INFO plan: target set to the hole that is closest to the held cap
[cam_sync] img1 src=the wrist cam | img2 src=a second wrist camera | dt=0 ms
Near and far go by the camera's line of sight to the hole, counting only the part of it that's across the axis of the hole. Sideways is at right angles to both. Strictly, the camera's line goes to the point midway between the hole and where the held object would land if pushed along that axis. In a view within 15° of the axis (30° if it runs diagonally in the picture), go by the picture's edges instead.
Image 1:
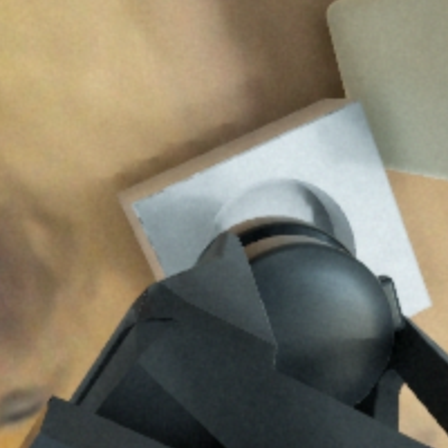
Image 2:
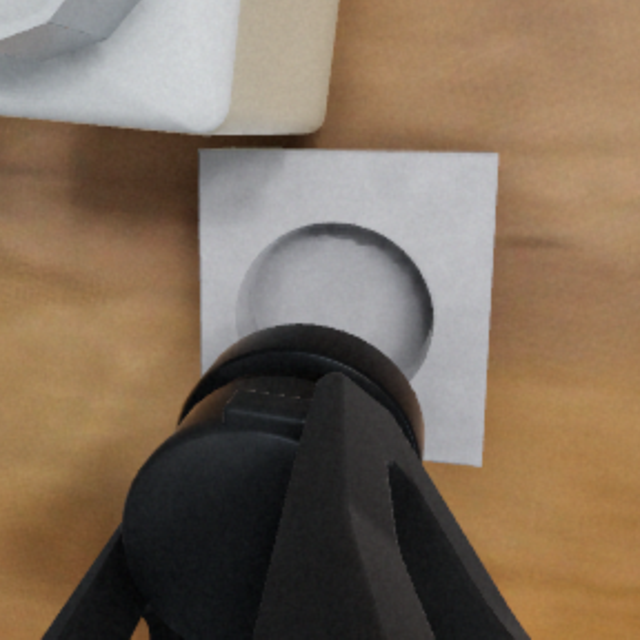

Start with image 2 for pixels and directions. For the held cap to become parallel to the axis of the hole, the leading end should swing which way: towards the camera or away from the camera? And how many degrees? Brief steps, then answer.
If it were straight, the held cap would be seen about 26° from end-on
It's seen about 32° from end-on
Its rear end leans 32 - 26 = 6° away from the camera, so its leading end points towards the camera
Answer: away, 6 deg

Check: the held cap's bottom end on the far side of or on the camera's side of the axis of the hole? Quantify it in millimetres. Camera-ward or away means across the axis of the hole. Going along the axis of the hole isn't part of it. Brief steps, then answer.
Image 2: leading end at (306, 428), hole at (331, 319)
Image 1: leading end at (272, 300), hole at (282, 258)
Let g be the gap along the axis, d the offset away from image 2's camera, and s the offset to the right in image 2
s ≈ 5.7 mm
In image 2 it looks 20.3 mm out along the axis: 0.3 g + 0.95 d - 0.06 s = 20.3
In image 1 it looks 2.7 mm out along the axis: 0.36 g - 0.83 d + 0.42 s = 2.7
Solving: g = 29.5 mm, d = 12.4 mm
Answer: far side, 12.4 mm
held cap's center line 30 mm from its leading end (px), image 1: (301, 338)
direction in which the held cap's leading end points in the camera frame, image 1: [-0.22, -0.30, 0.93]
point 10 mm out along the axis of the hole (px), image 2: (324, 331)
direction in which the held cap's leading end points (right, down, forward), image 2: [0.19, -0.26, 0.95]
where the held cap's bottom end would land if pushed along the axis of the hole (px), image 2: (330, 376)
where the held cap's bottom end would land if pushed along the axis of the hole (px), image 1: (240, 279)
